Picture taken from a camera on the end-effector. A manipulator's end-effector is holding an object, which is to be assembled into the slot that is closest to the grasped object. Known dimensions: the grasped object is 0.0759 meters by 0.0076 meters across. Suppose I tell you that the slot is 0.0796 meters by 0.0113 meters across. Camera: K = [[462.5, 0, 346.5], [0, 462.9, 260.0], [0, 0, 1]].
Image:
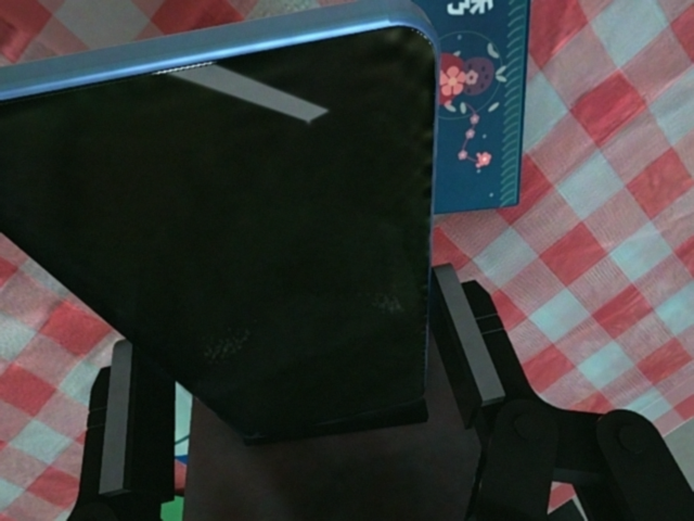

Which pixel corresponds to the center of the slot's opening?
(335, 420)
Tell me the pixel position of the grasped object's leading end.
(334, 411)
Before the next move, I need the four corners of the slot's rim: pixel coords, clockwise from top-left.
(243, 419), (424, 395), (429, 421), (242, 447)
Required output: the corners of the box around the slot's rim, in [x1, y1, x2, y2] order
[242, 395, 429, 447]
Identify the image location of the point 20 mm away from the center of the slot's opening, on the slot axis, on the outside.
(331, 404)
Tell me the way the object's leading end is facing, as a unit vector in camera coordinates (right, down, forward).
[0.12, 0.56, 0.82]
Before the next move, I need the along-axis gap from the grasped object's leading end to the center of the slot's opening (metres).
0.0112
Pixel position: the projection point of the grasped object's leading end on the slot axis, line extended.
(333, 412)
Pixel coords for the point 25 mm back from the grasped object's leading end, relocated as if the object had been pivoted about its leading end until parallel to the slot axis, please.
(329, 388)
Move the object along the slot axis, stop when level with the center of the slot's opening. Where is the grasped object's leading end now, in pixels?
(336, 419)
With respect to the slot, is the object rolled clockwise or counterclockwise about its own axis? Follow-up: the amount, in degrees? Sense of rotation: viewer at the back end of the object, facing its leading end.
5 degrees counterclockwise
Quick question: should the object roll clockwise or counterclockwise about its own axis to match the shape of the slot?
clockwise
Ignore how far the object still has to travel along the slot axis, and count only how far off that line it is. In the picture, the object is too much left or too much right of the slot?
Too much right
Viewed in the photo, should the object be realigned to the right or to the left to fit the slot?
Left
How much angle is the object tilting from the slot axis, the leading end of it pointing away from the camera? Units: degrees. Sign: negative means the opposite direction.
1
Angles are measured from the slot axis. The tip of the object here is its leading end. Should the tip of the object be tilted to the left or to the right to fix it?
The tip should be tilted to the left.
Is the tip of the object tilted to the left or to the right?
The tip is tilted to the right.
